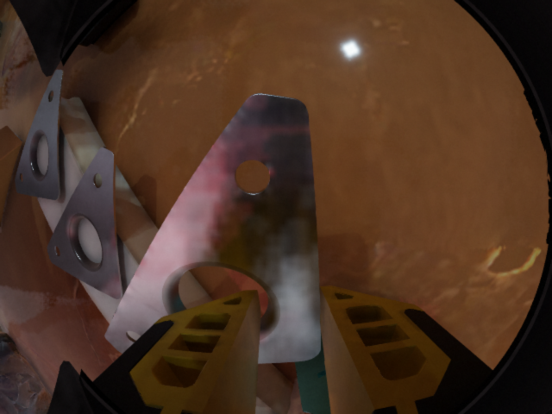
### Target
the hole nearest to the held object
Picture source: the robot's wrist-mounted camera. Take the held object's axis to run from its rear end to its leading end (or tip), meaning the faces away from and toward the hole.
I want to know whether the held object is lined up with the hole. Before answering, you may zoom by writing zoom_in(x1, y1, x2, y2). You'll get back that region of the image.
zoom_in(120, 84, 450, 414)
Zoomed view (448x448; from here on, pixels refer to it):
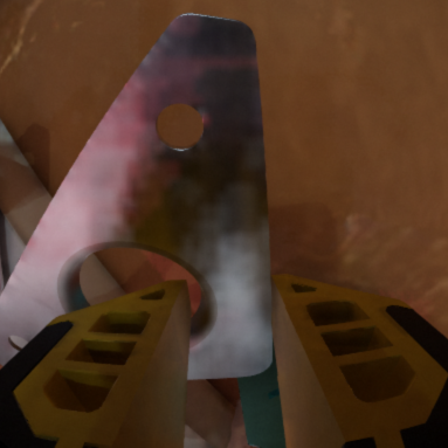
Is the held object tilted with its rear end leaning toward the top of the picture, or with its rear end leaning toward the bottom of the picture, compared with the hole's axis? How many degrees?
1° up
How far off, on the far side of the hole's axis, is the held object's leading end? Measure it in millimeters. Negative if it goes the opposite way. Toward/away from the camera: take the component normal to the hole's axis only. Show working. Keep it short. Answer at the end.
Leading end at [264, 368], hole at [299, 381]
Gap along the axis ≈ 25.2 mm
Pushed straight in, it lands at [305, 383]
Its miss has a component of 6.6 px to the near side
Scale that way ≈ 2.16 px/mm
Offset = 6.6 / 2.16 = 3.1 mm
=> -3.1
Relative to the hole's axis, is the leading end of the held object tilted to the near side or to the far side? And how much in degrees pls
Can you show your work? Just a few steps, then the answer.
If it were straight, the held object would be seen about 41° from end-on
It's seen about 52° from end-on
Its rear end leans 52 - 41 = 11° to the far side, so its leading end points to the near side
=> 11° to the near side
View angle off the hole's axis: 35°
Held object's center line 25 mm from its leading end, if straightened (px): [209, 346]
